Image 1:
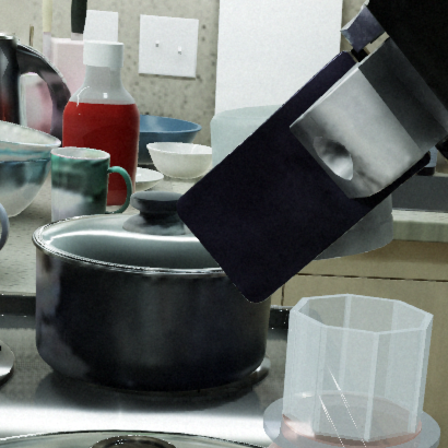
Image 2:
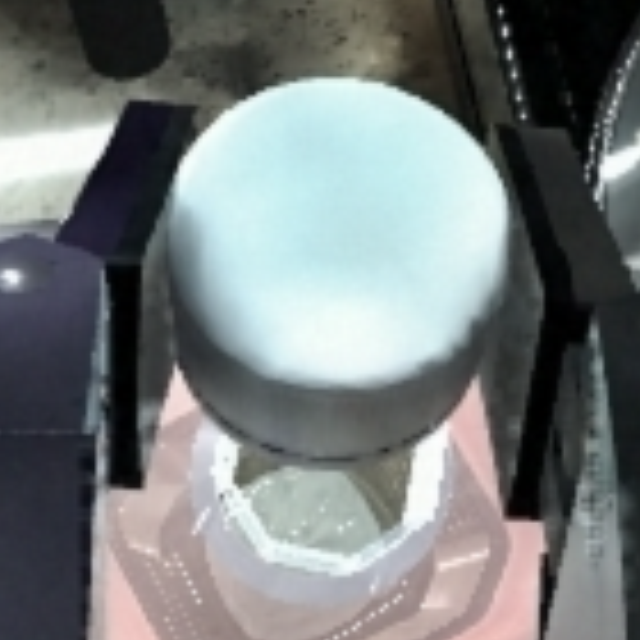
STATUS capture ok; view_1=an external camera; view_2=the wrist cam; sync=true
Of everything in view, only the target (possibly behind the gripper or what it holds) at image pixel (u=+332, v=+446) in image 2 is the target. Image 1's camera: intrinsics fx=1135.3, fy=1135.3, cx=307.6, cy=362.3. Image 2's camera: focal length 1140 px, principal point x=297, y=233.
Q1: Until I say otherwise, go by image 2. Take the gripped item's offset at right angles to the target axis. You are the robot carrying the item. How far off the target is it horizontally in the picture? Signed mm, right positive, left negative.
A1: -0.9 mm

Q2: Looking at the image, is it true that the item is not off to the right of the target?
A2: Yes

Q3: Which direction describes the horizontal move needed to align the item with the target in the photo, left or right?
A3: Right

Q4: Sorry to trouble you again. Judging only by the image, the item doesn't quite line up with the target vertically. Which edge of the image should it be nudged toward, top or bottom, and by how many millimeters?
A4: Bottom, 11.3 mm

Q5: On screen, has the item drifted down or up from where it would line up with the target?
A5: Up

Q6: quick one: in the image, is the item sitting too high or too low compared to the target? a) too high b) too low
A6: a

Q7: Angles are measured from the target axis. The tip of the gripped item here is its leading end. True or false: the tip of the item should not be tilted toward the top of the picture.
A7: False

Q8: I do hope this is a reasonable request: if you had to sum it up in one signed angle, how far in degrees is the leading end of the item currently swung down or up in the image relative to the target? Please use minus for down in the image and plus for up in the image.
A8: -7°
